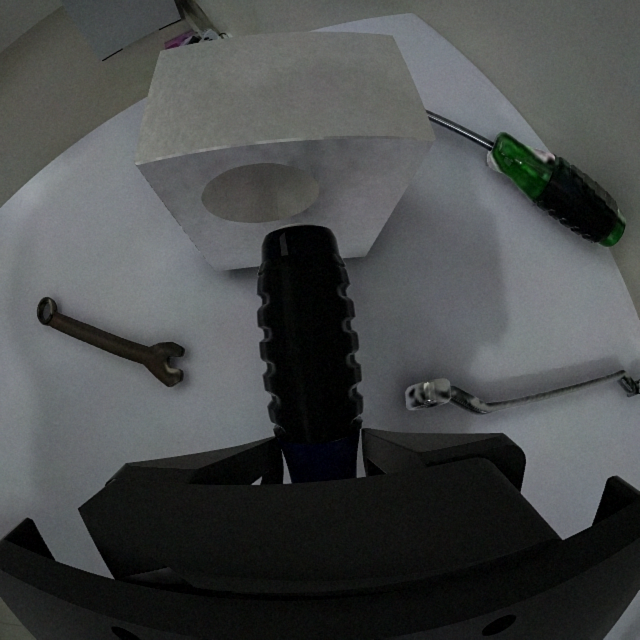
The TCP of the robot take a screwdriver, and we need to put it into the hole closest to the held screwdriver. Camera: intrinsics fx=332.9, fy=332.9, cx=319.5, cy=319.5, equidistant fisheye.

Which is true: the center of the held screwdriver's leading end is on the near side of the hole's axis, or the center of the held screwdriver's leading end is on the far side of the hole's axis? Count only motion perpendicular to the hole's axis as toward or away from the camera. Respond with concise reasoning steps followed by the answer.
Leading end at (297, 228), hole at (260, 197)
Gap along the axis ≈ 6.2 mm
Pushed straight in, it lands at (296, 213)
Its miss has a component of 19.8 px to the far side
Scale that way ≈ 1.33 px/mm
Offset = 19.8 / 1.33 = 14.9 mm
Answer: far side

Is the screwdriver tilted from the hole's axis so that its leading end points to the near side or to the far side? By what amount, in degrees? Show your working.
If it were straight, the screwdriver would be seen about 66° from end-on
It's seen about 73° from end-on
Its tail end leans 73 - 66 = 7° to the far side, so its leading end points to the near side
Answer: near side, 7°

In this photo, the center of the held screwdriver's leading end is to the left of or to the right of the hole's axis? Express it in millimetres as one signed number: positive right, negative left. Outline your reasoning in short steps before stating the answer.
Leading end at (297, 228), hole at (260, 197)
Gap along the axis ≈ 6.2 mm
Pushed straight in, it lands at (296, 213)
Its miss has a component of 34.1 px right
Scale that way ≈ 2.85 px/mm
Offset = 34.1 / 2.85 = 12.0 mm
Answer: 12.0

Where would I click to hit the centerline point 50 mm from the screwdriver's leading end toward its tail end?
(311, 366)

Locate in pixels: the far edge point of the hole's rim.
(265, 222)

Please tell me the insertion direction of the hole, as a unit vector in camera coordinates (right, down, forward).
[-0.12, -0.98, 0.14]

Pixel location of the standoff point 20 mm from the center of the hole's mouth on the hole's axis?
(264, 252)

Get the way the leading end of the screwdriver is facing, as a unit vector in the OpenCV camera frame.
[-0.10, -0.99, 0.02]

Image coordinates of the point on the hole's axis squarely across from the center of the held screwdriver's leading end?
(261, 213)
